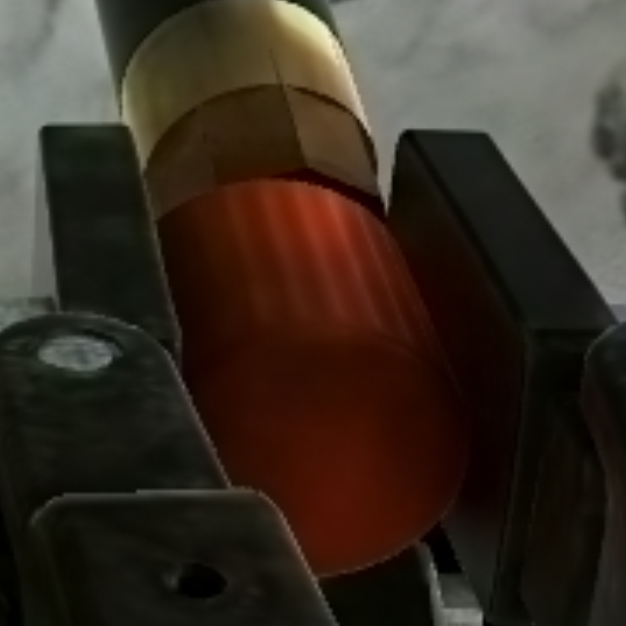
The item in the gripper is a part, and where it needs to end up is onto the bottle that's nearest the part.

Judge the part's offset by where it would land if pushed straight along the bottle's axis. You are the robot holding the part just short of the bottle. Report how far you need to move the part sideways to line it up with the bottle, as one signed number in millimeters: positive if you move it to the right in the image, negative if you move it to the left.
+3 mm

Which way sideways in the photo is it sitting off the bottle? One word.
left

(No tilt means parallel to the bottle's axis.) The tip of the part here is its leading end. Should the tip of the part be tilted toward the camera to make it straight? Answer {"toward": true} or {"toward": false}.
{"toward": true}

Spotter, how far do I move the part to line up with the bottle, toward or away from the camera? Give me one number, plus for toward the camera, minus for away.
-5 mm

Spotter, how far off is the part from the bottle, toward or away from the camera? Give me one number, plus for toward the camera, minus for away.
+5 mm
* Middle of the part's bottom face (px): (261, 302)
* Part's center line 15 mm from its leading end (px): (295, 425)
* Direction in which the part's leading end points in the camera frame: [-0.04, -0.53, 0.85]
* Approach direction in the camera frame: [-0.06, -0.59, 0.81]
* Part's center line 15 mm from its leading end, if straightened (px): (296, 437)
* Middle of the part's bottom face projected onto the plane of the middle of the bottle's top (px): (242, 226)
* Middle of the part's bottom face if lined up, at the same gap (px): (305, 336)
